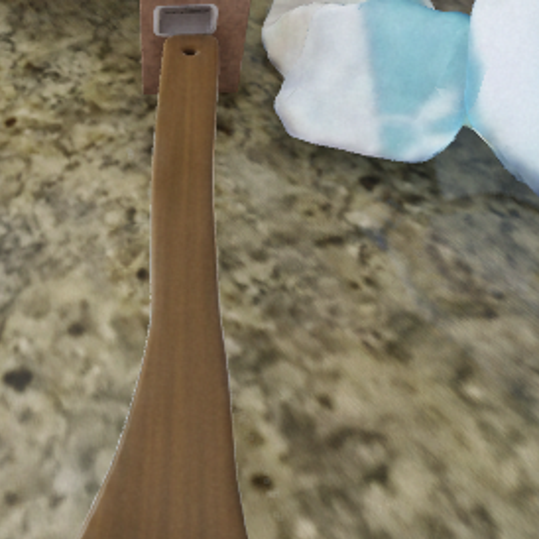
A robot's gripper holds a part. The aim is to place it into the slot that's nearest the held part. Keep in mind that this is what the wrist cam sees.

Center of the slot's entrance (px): (185, 20)
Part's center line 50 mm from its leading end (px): (188, 100)
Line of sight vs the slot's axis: 27°
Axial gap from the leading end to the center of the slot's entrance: 6.0 mm
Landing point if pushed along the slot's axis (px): (190, 36)
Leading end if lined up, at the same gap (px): (184, 28)
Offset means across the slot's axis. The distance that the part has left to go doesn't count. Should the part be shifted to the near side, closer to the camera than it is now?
Yes
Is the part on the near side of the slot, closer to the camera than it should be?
No
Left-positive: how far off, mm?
-2.9 mm
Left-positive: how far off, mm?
-2.9 mm
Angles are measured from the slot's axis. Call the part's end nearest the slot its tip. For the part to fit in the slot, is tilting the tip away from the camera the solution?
No
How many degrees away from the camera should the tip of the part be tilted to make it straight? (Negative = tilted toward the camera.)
-6°
